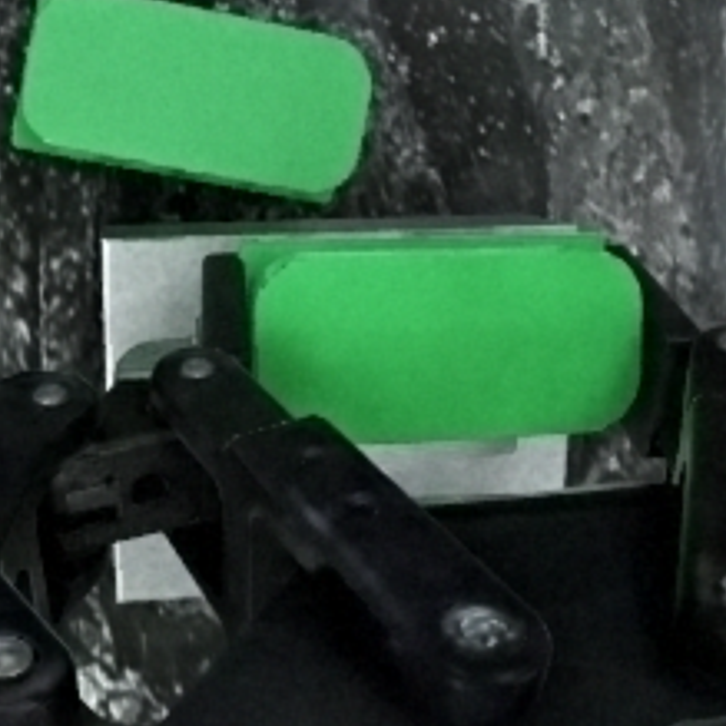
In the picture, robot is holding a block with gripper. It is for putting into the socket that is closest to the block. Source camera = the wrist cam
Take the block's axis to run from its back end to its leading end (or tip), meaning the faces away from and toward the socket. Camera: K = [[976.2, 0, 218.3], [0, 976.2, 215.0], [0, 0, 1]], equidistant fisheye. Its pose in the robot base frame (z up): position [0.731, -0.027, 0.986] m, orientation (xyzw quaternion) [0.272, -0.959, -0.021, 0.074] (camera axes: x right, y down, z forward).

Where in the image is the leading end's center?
[410, 321]
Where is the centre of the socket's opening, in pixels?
[368, 388]
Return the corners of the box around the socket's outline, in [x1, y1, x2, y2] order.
[199, 296, 523, 480]
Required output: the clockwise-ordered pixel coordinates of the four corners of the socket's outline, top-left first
[199, 312], [523, 296], [516, 453], [203, 480]
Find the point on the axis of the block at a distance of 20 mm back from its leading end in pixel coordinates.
[431, 333]
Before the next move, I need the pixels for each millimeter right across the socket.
5.0
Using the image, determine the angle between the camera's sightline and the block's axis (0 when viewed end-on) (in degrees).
12
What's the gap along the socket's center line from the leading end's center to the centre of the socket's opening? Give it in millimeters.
7.3 mm
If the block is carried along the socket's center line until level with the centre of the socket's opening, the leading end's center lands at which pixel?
[398, 314]
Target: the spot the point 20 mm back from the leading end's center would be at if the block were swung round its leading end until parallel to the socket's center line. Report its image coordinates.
[448, 343]
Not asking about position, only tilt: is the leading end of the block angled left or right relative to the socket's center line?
right
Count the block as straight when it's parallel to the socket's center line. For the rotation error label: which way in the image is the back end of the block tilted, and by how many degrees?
Left, 8°
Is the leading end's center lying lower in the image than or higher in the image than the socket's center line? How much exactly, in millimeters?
14.4 mm higher
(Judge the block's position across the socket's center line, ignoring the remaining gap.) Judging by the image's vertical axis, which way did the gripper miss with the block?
Up
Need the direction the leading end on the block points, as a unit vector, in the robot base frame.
[-0.17, 0.00, -0.99]
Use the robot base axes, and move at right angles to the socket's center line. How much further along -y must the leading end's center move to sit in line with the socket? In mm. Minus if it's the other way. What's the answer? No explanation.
-15.2
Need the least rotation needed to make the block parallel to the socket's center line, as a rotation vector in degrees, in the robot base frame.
[0, -10, 0]
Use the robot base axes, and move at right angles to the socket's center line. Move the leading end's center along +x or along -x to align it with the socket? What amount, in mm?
2.9 mm -x
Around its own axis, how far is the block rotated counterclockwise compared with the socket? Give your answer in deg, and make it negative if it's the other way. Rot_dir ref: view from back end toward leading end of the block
0
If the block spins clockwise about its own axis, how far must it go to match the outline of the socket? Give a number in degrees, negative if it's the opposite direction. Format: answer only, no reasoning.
0
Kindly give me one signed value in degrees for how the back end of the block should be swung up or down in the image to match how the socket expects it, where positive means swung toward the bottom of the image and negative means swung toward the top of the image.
+5°
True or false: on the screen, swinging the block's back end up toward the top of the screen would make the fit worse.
True
